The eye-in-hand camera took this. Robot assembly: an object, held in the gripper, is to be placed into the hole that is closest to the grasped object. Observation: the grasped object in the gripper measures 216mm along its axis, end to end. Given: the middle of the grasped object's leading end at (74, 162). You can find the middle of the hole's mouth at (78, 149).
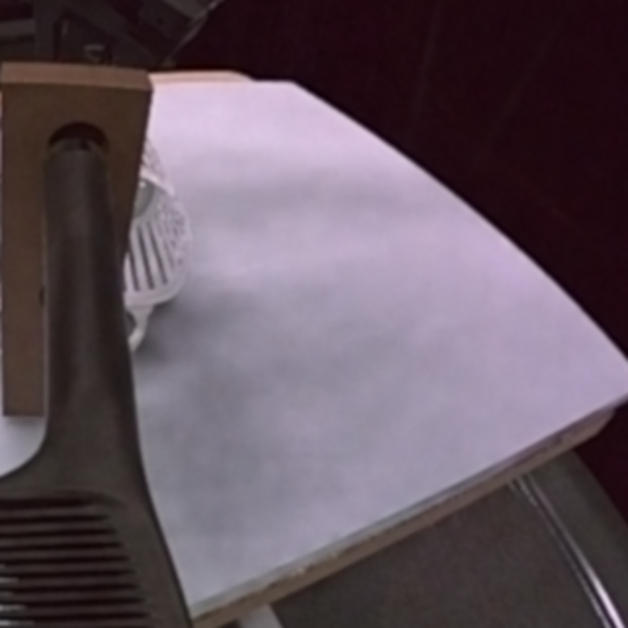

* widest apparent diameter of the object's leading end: 63 px
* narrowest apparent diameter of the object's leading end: 51 px
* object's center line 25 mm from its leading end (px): (78, 209)
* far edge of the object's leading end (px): (77, 187)
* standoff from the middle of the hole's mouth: 0.017 m
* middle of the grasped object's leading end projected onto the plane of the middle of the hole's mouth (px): (72, 139)
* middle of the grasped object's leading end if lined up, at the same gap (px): (81, 173)
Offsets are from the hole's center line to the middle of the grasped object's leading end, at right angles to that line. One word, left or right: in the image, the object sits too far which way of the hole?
left
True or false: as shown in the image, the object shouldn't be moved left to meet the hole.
True
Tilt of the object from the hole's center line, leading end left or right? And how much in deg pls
1 deg right
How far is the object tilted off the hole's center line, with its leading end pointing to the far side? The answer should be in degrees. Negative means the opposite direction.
-4
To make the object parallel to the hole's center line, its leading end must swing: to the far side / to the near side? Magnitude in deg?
4 deg to the far side
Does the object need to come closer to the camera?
No.
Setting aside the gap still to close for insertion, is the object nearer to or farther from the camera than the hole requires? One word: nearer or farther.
nearer
